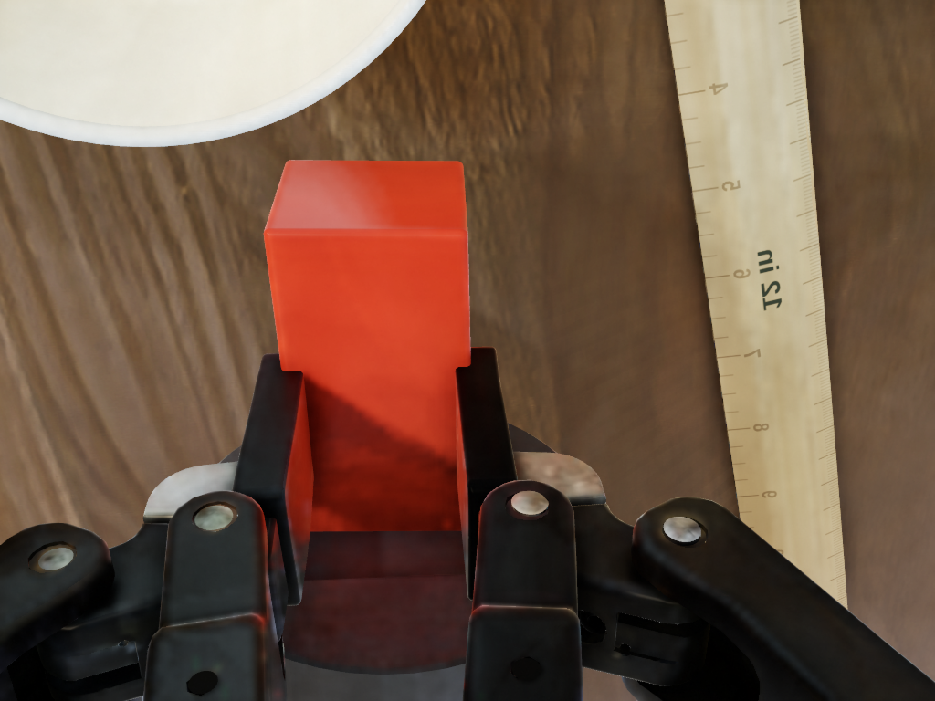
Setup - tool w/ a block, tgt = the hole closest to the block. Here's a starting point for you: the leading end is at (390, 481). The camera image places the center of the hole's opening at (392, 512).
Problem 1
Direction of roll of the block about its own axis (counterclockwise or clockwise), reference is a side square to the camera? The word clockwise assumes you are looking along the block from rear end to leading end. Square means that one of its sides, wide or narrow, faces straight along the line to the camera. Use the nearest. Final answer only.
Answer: Clockwise
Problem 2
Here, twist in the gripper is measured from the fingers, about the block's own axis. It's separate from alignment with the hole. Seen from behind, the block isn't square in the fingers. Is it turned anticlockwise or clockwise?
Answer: clockwise
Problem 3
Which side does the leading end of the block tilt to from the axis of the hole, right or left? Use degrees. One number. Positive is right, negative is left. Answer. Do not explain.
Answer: 1
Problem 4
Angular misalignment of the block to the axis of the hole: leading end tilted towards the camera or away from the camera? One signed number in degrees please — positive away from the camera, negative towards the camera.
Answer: 0
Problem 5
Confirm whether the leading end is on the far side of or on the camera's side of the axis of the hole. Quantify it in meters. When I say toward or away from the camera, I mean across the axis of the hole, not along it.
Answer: 0.005 m to the far side
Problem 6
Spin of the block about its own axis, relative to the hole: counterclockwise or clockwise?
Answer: Clockwise
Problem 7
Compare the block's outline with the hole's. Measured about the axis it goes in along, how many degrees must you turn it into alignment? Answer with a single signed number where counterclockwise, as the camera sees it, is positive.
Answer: +3 degrees
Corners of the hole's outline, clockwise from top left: (300, 460), (479, 455), (497, 573), (290, 580)
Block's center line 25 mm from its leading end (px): (387, 365)
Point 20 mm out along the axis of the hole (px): (391, 421)
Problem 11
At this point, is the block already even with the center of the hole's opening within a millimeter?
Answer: No
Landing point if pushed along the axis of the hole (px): (391, 495)
